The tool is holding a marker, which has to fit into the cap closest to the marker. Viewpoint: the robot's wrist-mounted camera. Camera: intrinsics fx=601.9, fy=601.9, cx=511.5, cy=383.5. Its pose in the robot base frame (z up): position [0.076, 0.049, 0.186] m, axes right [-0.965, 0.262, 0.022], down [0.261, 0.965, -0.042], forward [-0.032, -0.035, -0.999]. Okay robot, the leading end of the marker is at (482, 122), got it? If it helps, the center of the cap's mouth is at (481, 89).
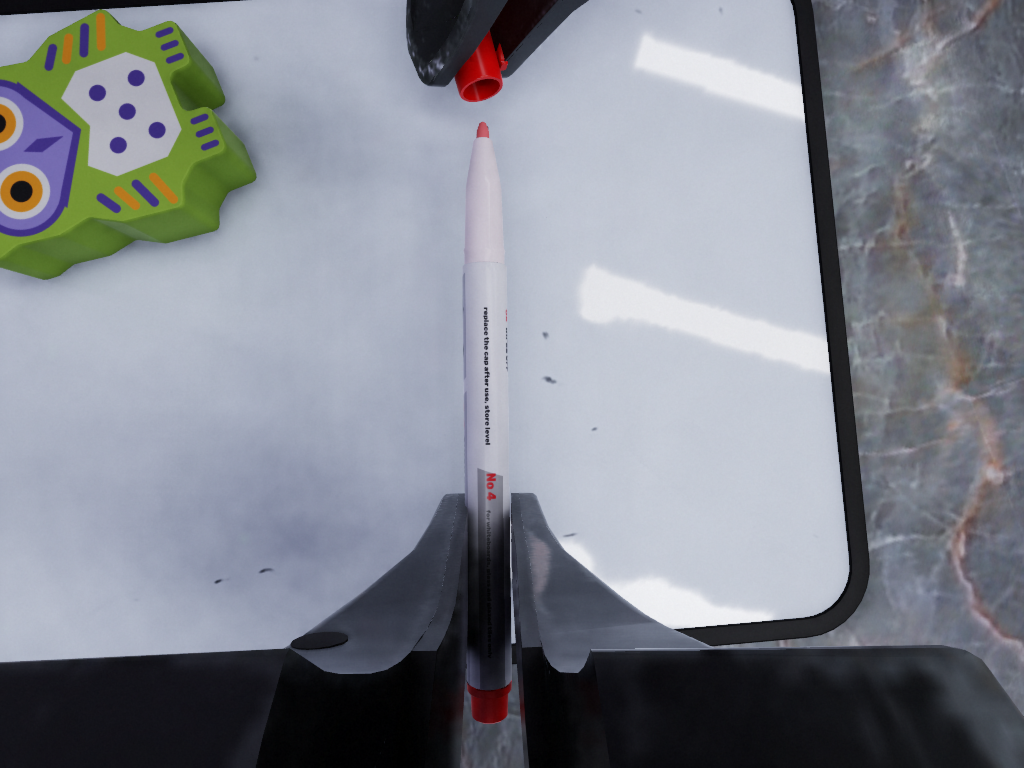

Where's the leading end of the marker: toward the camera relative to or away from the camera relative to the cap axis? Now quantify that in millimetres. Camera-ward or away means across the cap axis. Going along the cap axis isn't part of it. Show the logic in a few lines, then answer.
Leading end at (482, 122), cap at (481, 89)
Gap along the axis ≈ 8.6 mm
Pushed straight in, it lands at (473, 85)
Its miss has a component of 6.3 px toward the camera
Scale that way ≈ 2.21 px/mm
Offset = 6.3 / 2.21 = 2.9 mm
Answer: 2.9 mm toward
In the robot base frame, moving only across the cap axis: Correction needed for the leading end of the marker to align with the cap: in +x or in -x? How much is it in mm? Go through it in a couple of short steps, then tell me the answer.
Move right ≈ 1.6 mm, along [-0.99, 0.00, 0.11]
Move away from the camera ≈ 2.9 mm, along [-0.11, -0.02, -0.99]
x: 1.6 × -0.99 + 2.9 × -0.11 = -1.9 mm
Answer: 1.9 mm -x
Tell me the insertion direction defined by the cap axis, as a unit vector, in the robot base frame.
[0.00, -1.00, 0.02]
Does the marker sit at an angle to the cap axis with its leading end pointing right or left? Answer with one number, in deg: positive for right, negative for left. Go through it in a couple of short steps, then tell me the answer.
Leading end at (482, 122)
50 mm back along its center line: (485, 342)
If it were straight, that would be at (540, 334)
The difference has a component of 55.1 px left
At about 4.43 px/mm, that's 55.1 / 4.43 = 12.4 mm
Its tail end leans asin(12.4 / 50) = 14° that way, so its leading end points right
Answer: +14
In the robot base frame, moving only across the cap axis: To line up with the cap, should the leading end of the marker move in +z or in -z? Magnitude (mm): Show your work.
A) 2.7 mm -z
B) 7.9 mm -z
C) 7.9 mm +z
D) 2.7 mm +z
Move right ≈ 1.6 mm, along [-0.99, 0.00, 0.11]
Move away from the camera ≈ 2.9 mm, along [-0.11, -0.02, -0.99]
z: 1.6 × 0.11 + 2.9 × -0.99 = -2.7 mm
Answer: A
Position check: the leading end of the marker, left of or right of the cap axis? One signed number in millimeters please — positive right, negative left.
-1.6
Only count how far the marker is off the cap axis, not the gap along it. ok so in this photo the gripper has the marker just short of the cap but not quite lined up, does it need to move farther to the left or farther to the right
farther to the right
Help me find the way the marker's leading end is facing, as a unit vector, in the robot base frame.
[-0.25, -0.97, 0.03]
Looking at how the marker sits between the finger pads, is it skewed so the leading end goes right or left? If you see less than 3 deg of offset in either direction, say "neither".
neither
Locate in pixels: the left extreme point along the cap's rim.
(463, 95)
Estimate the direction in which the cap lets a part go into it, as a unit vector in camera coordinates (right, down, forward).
[-0.26, -0.97, 0.02]
